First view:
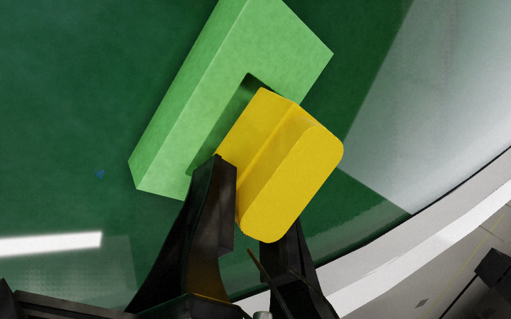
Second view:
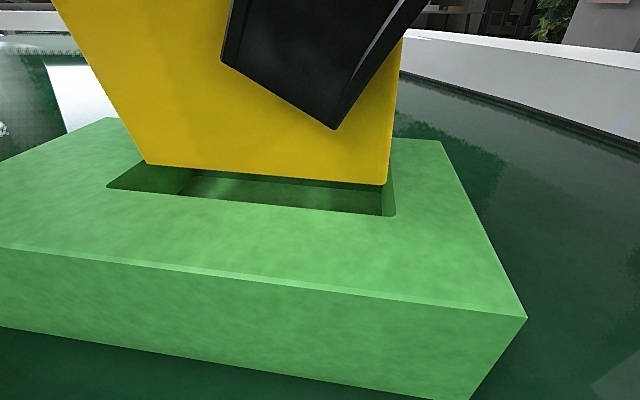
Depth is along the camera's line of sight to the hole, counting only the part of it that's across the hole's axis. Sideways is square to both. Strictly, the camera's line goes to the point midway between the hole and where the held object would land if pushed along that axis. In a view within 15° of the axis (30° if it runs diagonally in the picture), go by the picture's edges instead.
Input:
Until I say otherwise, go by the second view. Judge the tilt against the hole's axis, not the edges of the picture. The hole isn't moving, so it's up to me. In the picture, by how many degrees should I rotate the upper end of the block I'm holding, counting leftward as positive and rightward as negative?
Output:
-6.3°

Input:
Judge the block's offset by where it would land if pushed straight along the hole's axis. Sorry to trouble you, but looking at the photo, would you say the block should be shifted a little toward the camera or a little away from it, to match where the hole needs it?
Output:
toward

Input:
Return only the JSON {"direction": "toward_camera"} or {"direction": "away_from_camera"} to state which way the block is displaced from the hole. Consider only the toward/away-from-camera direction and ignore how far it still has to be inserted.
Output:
{"direction": "away_from_camera"}

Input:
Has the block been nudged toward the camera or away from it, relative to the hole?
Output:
Away from it

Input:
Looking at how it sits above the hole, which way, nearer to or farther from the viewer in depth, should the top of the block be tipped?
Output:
Away from the viewer

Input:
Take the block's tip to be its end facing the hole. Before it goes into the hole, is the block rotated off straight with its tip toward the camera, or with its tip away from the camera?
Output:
It's rotated with its tip away from the camera.

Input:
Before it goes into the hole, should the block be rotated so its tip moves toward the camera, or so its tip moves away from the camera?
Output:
It should be rotated so its tip moves toward the camera.

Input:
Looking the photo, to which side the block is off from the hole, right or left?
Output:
Right

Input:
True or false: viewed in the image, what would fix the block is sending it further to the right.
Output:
False

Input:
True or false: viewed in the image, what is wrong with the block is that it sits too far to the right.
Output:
True

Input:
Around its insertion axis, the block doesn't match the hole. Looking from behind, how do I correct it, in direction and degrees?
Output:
Counter-clockwise by 4.6°
